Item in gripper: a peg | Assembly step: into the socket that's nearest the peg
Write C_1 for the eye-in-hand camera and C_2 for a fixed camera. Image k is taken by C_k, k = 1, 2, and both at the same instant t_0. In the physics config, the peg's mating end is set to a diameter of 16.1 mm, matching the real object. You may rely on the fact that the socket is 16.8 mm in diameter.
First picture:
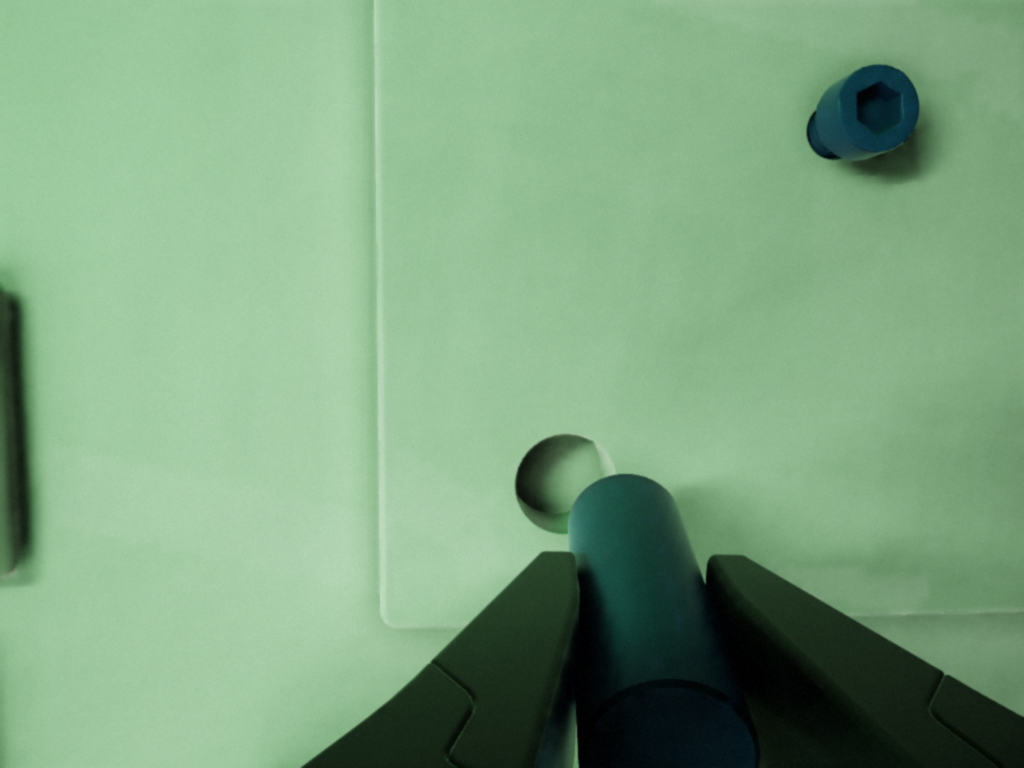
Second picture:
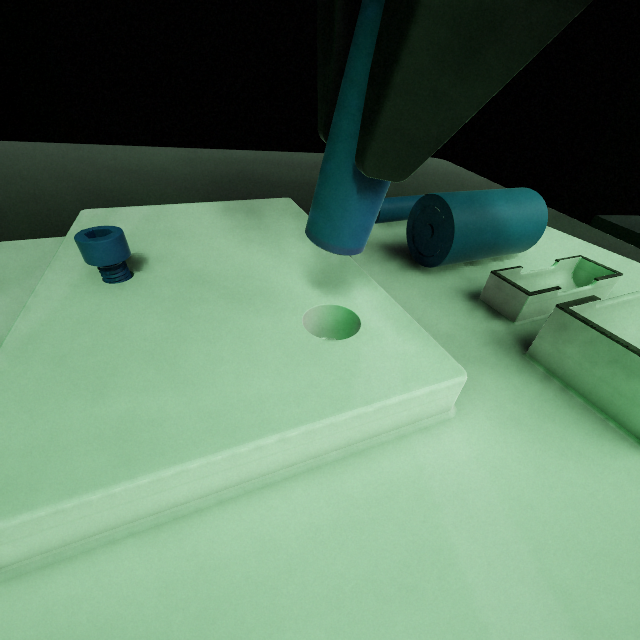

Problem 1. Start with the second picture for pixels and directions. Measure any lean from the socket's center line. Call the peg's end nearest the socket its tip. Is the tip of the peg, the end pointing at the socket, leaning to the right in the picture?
No
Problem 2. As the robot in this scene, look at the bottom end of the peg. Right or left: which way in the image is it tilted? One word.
left
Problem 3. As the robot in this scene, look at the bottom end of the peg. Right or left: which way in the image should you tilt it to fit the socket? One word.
right
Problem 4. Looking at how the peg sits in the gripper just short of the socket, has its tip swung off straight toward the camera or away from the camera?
Its tip has swung 2° away from the camera.
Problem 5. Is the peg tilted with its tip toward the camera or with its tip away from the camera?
It's tilted 2° with its tip away from the camera.
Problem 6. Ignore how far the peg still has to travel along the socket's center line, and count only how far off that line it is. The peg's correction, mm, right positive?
1.2 mm
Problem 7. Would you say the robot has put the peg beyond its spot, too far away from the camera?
Yes
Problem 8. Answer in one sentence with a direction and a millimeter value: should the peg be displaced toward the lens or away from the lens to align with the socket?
It should be displaced 5.0 mm toward the lens.
